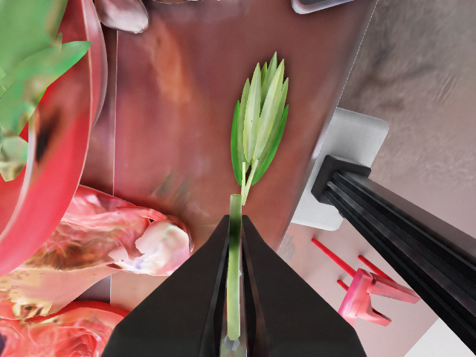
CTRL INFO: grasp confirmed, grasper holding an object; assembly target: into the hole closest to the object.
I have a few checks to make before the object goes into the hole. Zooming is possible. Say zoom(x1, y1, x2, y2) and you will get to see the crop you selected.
zoom(170, 257, 270, 357)
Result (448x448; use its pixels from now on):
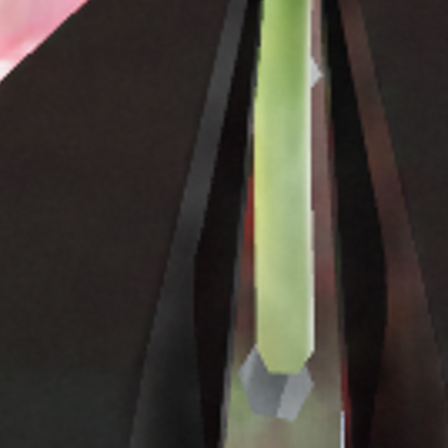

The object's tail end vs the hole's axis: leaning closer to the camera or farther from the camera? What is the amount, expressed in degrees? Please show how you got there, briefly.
If it were straight, the object would be seen about 32° from end-on
It's seen about 42° from end-on
Its tail end leans 42 - 32 = 10° farther from the camera, so its leading end points closer to the camera
Answer: 10 degrees farther

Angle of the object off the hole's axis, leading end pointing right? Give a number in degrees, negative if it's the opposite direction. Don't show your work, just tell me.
+13

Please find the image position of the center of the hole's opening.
(275, 378)

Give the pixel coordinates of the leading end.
(285, 349)

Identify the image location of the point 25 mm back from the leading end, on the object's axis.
(287, 189)

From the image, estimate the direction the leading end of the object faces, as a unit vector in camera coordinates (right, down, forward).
[-0.02, 0.99, 0.16]

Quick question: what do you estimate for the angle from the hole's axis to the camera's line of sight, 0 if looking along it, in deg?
31

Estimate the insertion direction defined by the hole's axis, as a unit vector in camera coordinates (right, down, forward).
[-0.19, 0.92, 0.35]

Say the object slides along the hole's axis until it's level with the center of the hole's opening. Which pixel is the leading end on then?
(277, 376)

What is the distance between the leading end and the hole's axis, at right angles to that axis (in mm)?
0.3
